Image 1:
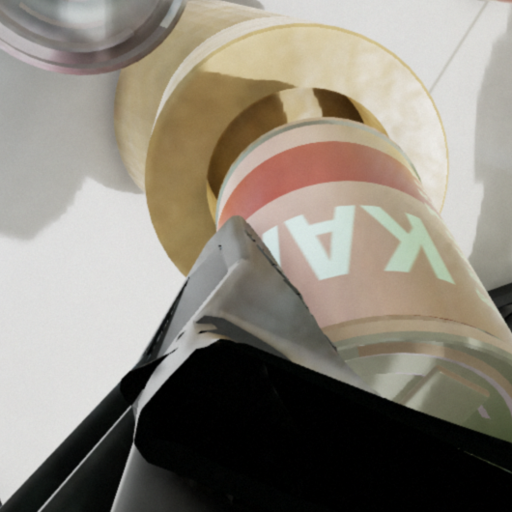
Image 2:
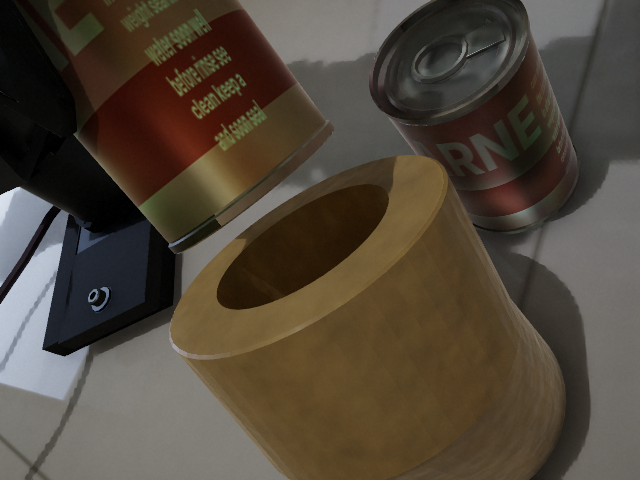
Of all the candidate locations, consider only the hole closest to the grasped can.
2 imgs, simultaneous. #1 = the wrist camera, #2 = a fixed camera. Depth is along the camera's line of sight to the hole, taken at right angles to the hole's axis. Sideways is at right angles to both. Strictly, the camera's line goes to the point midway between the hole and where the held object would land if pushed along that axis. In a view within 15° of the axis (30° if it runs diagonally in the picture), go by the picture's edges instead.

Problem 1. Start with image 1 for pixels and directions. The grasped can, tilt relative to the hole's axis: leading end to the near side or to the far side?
Near side
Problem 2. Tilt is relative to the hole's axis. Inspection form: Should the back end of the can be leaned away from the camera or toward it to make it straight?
The back end should be leaned 3° toward the camera.
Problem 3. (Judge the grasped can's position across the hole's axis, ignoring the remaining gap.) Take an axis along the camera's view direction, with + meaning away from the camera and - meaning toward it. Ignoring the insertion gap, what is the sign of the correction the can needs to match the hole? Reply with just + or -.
-
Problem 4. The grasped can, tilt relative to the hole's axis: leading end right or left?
Right
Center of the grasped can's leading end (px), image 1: (322, 217)
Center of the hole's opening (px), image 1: (306, 186)
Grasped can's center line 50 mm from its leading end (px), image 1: (349, 341)
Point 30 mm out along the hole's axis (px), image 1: (328, 223)
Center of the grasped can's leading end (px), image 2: (254, 189)
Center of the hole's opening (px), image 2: (299, 241)
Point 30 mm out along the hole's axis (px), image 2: (240, 151)
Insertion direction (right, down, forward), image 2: [0.50, 0.78, 0.36]
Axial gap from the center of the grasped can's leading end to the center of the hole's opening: 0.0194 m
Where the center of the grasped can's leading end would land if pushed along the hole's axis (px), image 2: (292, 246)
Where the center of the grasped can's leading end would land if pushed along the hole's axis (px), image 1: (308, 194)
